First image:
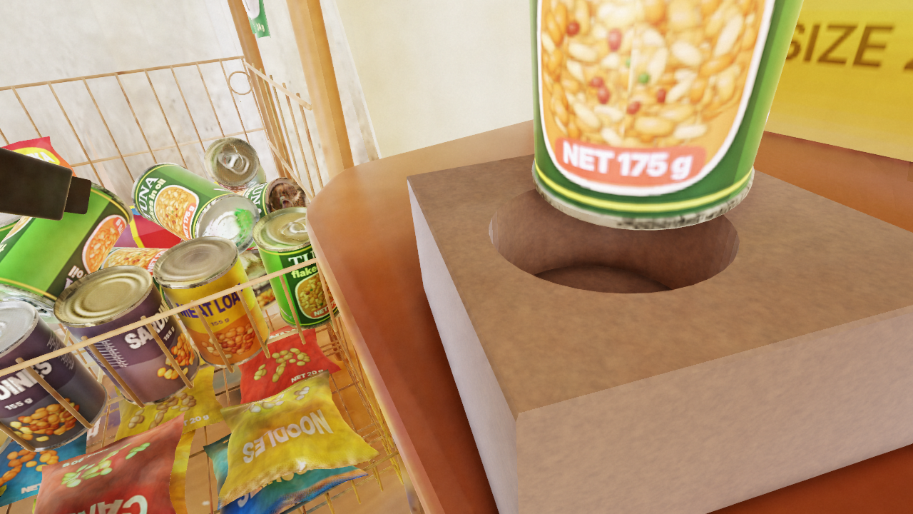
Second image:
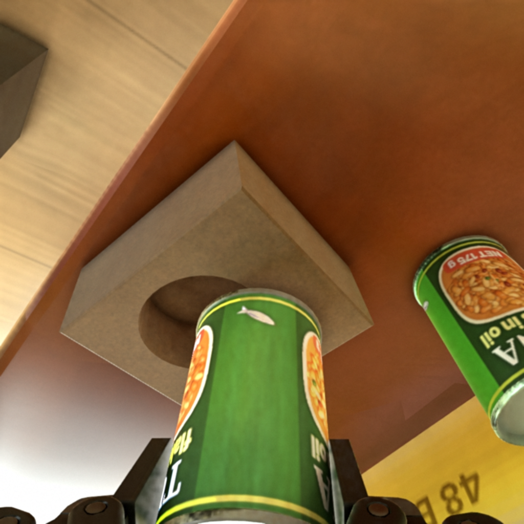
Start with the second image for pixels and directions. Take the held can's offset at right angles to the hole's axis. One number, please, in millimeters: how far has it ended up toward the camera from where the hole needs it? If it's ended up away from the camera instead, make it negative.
-3.8 mm

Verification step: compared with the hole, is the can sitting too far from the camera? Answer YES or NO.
YES

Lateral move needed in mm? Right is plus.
-23.3 mm

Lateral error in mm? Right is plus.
23.3 mm

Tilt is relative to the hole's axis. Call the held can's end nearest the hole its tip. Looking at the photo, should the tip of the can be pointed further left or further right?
It should be pointed further left.

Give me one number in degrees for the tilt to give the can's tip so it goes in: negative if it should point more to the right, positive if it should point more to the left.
+9°

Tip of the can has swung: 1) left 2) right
2
